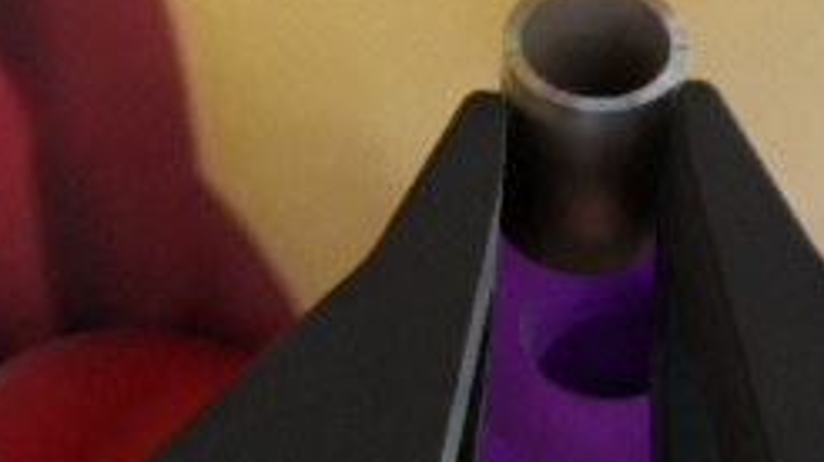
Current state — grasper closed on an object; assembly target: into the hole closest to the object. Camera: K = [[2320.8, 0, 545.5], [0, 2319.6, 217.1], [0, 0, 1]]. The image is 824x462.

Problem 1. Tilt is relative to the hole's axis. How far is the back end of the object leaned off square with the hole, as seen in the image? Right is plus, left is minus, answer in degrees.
9°
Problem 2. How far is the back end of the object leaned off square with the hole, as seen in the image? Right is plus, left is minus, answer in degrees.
9°
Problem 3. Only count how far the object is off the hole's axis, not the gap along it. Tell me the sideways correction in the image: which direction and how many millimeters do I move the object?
Right, 1.8 mm
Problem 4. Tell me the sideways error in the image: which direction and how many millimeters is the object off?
Left, 1.8 mm
